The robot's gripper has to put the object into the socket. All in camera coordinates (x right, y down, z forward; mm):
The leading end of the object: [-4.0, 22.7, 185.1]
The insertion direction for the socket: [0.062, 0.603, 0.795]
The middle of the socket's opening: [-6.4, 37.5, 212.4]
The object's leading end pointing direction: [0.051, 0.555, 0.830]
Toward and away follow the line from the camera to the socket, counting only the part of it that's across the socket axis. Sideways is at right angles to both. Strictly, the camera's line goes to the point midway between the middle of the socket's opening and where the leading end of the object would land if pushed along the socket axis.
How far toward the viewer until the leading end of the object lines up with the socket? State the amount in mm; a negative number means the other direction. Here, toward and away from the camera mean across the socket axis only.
-5
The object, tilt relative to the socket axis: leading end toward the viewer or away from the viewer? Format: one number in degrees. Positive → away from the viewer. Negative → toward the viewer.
3.5
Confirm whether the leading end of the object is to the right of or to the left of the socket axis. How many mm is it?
4 mm right
